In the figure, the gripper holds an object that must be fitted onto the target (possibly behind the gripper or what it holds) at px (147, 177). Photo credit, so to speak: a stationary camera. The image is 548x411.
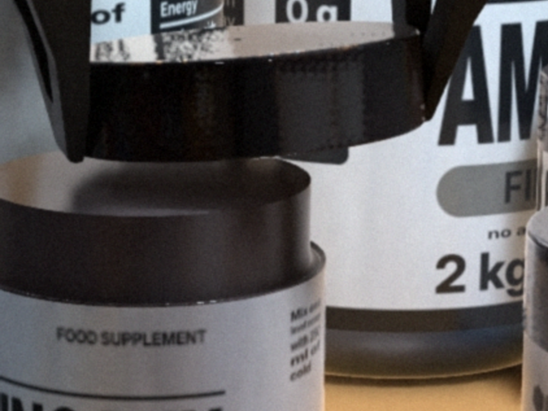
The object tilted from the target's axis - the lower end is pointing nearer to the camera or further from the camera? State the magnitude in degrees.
4° nearer

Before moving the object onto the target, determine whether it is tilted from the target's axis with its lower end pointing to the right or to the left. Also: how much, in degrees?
5° right

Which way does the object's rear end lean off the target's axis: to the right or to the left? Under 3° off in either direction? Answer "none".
Left

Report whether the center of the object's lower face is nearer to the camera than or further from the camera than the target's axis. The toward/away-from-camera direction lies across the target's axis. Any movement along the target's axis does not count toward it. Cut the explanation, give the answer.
Further
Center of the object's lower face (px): (246, 133)
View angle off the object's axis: 82°
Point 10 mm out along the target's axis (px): (147, 139)
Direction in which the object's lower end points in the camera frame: [0.07, 0.98, 0.18]
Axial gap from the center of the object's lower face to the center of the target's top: 9.6 mm
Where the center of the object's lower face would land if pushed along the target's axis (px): (246, 169)
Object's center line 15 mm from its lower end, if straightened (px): (247, 76)
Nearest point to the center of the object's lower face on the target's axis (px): (147, 141)
